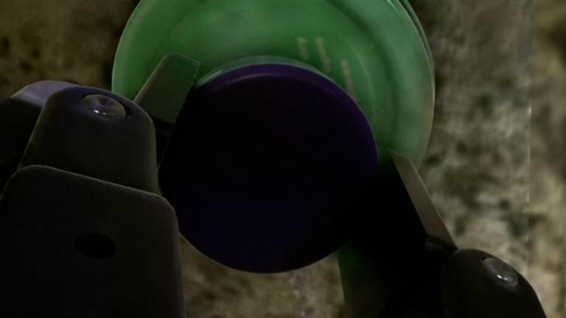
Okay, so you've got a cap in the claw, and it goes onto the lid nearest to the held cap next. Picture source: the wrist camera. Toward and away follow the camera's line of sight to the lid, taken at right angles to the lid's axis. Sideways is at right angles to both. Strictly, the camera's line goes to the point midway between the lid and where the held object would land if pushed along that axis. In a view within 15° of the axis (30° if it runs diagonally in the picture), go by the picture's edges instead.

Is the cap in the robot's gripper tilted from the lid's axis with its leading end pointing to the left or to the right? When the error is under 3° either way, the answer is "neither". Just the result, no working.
Left

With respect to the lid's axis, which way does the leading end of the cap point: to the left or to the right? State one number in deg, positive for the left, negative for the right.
10

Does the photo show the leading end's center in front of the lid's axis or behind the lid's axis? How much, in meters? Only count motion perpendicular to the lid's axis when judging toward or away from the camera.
0.0056 m behind

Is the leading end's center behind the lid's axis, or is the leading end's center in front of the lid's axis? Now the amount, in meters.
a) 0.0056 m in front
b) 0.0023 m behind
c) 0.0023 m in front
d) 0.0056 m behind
d

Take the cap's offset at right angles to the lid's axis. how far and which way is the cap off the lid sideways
3.1 mm right

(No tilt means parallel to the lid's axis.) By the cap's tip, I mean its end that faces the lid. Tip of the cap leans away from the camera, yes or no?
Yes

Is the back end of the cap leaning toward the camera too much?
Yes

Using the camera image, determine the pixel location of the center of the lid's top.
[267, 113]

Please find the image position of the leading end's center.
[265, 154]

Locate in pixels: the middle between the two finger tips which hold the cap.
[272, 147]

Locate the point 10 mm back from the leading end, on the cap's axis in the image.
[269, 169]

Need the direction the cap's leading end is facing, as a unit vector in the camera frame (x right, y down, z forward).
[-0.10, -0.30, 0.95]

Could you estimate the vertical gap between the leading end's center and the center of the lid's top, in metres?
0.0076

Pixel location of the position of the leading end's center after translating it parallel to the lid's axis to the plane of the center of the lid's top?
[270, 141]

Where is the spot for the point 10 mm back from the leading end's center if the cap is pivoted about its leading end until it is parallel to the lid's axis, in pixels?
[258, 172]
